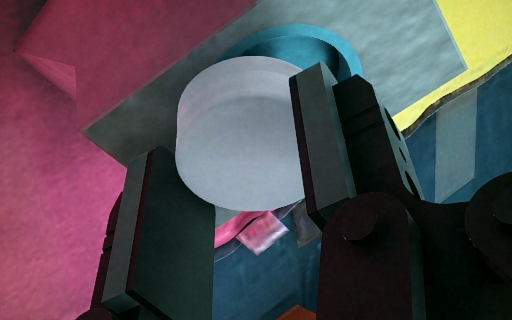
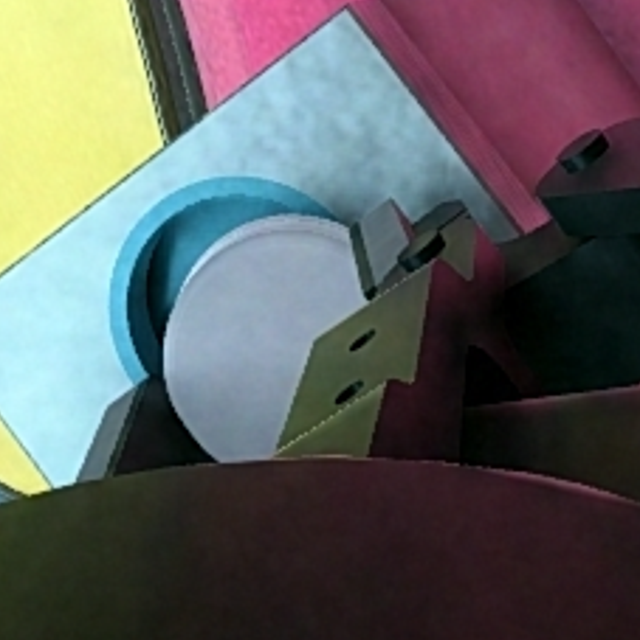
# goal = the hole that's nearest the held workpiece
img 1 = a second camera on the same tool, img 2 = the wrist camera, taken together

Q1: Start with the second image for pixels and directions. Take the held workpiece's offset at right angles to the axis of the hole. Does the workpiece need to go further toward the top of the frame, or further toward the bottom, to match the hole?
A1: Further toward the top

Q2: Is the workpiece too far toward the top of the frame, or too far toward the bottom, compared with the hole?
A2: Too far toward the bottom

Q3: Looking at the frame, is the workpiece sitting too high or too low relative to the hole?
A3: Too low

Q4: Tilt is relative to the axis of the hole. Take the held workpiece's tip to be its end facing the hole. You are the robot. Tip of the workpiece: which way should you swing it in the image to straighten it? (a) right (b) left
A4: a

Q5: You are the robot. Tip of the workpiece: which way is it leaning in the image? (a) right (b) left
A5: b

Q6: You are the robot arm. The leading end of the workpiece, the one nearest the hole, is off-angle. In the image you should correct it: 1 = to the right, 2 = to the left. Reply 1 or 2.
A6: 1

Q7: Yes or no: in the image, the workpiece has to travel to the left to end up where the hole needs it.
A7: Yes

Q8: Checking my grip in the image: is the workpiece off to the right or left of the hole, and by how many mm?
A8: Right, 8.6 mm

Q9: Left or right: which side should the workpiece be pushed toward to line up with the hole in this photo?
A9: left

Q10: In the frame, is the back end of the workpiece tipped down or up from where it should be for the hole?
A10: up

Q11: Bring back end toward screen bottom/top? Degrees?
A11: Toward screen bottom, 4°

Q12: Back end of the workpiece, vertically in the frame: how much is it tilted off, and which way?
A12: 4°, up
